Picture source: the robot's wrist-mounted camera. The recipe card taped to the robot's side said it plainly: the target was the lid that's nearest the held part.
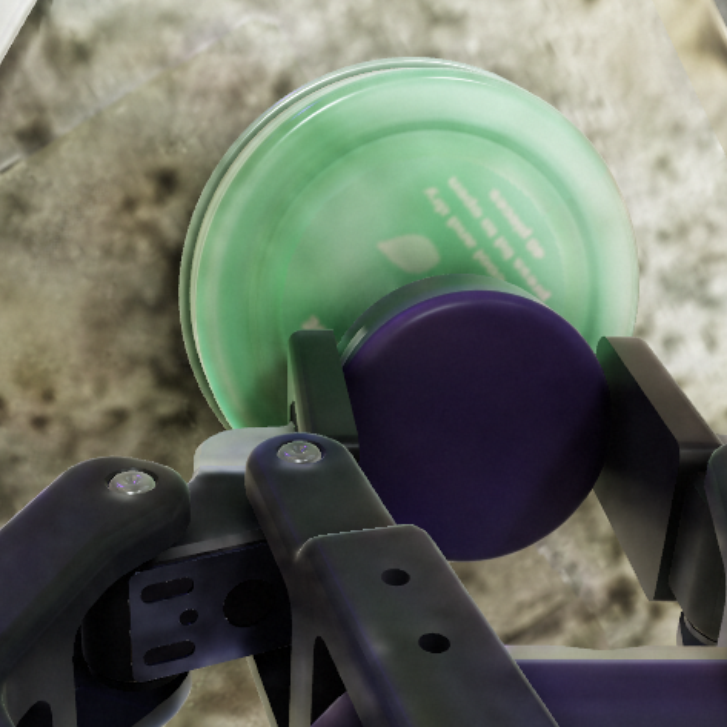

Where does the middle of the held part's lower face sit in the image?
[452, 402]
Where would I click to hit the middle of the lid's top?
[427, 305]
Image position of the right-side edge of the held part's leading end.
[582, 400]
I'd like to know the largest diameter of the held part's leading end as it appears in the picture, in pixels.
266
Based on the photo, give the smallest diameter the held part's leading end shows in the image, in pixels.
247
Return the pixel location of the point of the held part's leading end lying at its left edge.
[320, 404]
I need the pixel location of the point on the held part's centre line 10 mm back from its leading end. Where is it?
[467, 423]
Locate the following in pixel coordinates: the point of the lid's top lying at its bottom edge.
[420, 521]
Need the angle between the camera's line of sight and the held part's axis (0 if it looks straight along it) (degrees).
21
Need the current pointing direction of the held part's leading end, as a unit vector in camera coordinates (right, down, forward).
[-0.06, -0.26, 0.96]
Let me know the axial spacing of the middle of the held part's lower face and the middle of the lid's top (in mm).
3.3
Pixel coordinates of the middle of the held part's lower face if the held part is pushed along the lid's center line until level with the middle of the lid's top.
[445, 397]
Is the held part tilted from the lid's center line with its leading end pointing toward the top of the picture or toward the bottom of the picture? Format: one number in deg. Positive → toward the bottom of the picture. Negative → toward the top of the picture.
-1
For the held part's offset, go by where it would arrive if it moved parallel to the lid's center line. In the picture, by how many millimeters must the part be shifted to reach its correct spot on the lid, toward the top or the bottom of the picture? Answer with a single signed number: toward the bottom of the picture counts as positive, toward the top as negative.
-14.4 mm
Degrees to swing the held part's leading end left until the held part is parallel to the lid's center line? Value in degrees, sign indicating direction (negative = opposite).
6
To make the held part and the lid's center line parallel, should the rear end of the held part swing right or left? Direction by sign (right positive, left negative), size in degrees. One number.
6
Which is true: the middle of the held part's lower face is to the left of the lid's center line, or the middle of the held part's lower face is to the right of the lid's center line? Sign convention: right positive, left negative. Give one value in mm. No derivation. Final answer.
3.4
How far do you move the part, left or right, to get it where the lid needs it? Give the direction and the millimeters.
3.4 mm left
